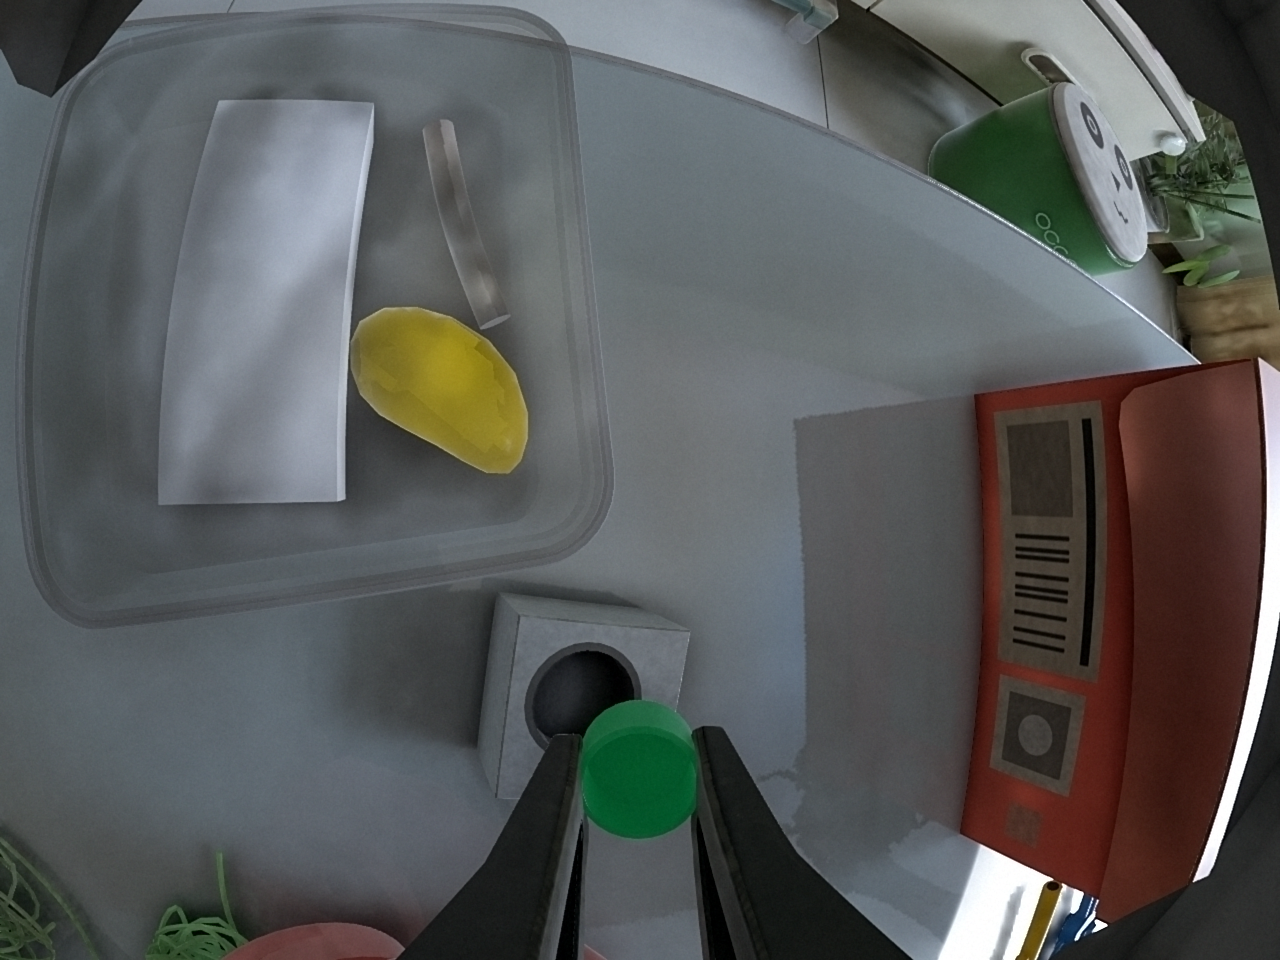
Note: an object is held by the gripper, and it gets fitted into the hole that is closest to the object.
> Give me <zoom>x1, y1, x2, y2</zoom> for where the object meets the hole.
<zoom>470, 600, 720, 850</zoom>
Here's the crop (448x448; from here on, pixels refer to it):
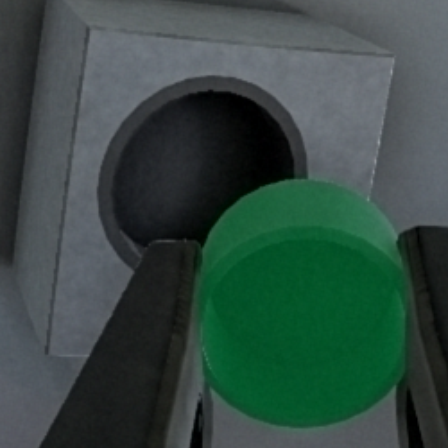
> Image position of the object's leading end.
(301, 276)
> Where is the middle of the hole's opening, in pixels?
(205, 186)
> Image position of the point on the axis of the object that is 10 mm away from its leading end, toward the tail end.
(303, 323)
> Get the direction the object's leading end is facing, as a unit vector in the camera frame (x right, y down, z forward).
[-0.02, 0.00, 1.00]
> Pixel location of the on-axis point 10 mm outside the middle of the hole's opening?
(234, 216)
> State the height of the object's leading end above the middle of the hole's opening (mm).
23.2
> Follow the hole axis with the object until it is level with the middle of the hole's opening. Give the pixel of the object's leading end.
(225, 198)
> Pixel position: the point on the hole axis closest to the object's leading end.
(278, 263)
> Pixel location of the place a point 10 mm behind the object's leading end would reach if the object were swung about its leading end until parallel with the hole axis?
(344, 318)
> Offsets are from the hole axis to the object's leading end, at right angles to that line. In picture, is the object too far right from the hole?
Yes
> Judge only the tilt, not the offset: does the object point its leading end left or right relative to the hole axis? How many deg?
22° right
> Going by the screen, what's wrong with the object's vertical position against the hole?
It's low
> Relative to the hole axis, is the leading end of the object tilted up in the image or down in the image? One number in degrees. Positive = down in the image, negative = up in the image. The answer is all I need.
-1
